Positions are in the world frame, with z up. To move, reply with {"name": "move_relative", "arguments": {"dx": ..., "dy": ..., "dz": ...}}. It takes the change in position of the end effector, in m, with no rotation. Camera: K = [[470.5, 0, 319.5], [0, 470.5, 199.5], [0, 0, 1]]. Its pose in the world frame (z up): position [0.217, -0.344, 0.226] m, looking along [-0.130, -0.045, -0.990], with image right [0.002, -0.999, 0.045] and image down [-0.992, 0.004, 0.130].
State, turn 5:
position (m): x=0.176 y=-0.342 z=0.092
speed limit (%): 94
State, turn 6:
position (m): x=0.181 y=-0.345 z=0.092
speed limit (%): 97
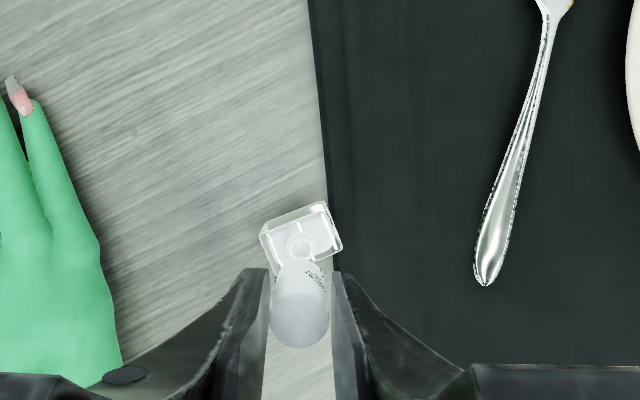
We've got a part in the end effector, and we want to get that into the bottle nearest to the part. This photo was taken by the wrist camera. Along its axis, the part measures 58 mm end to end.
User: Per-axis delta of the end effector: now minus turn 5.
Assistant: x=0.005 y=-0.003 z=0.000
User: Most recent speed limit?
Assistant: 97%
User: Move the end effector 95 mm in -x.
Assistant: {"name": "move_relative", "arguments": {"dx": -0.095, "dy": 0.000, "dz": 0.000}}
